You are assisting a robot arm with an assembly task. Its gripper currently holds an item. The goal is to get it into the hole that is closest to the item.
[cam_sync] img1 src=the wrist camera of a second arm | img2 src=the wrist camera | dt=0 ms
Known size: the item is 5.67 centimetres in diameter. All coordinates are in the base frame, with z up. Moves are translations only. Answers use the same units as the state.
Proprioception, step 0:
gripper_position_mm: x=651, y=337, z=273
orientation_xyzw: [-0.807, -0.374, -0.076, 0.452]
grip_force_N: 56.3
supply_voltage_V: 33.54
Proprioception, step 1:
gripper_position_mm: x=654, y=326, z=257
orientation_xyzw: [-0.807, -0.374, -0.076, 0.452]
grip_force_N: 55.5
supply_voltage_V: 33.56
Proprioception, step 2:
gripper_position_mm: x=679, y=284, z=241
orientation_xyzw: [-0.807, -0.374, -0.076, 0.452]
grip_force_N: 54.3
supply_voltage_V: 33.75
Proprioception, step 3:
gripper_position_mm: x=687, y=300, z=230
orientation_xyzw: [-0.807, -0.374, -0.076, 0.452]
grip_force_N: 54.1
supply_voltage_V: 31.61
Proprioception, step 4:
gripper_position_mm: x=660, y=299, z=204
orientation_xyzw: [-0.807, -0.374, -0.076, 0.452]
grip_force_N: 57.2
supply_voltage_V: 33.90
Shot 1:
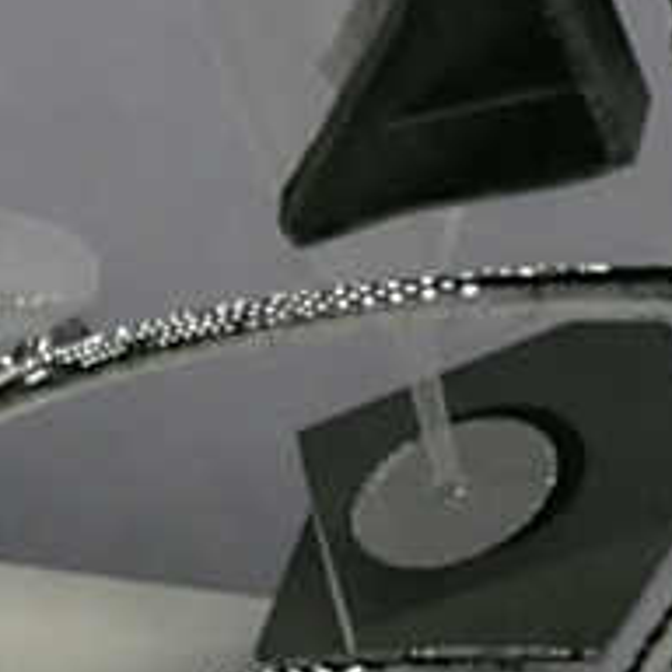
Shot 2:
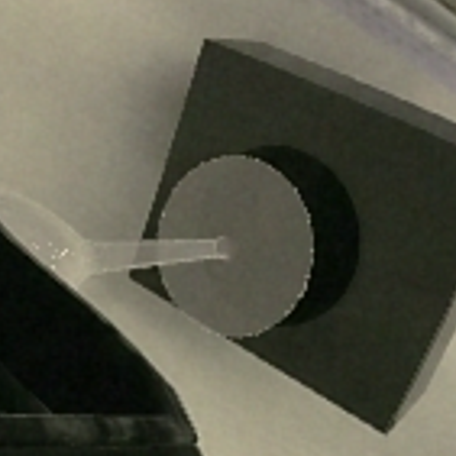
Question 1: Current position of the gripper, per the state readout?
x=660, y=299, z=204
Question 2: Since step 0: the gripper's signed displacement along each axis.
x=9, y=-38, z=-69
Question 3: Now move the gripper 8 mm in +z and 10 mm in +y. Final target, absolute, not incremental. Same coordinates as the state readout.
x=660, y=309, z=212
